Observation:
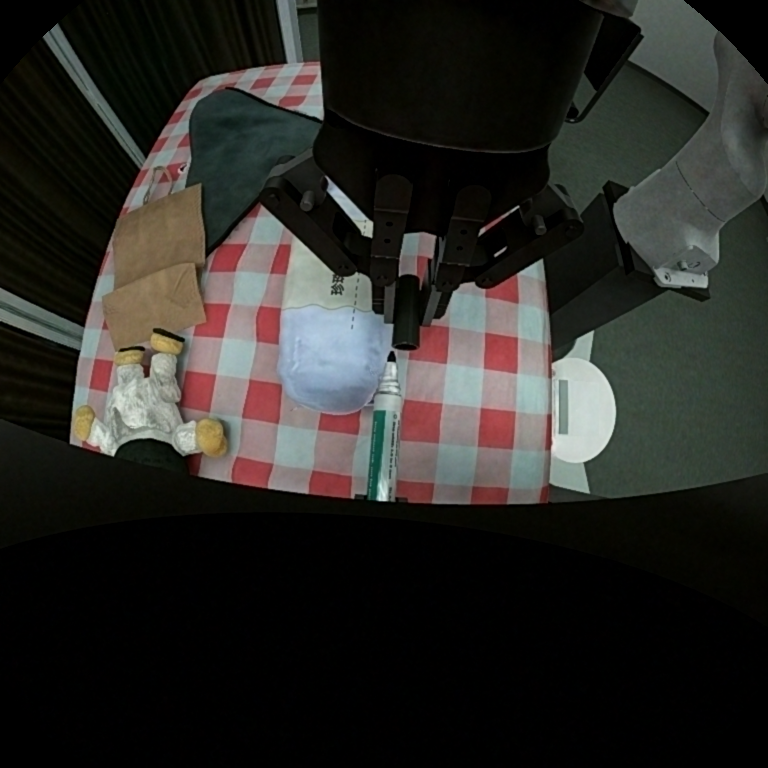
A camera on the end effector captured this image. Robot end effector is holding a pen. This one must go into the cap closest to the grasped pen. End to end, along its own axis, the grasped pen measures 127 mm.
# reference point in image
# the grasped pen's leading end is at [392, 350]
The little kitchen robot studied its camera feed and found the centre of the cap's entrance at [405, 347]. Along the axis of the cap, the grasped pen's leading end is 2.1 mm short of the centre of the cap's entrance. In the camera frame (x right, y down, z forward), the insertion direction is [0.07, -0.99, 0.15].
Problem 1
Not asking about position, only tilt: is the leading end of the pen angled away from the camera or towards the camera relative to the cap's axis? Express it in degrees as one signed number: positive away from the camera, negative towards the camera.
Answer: 4
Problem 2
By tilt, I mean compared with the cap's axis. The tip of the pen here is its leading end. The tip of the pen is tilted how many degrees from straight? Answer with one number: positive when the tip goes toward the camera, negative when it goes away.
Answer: -4°
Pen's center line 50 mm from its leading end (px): [385, 438]
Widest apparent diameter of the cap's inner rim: 22 px
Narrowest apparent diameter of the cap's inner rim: 6 px
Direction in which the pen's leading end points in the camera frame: [0.08, -0.97, 0.21]
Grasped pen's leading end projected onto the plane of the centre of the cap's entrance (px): [392, 347]
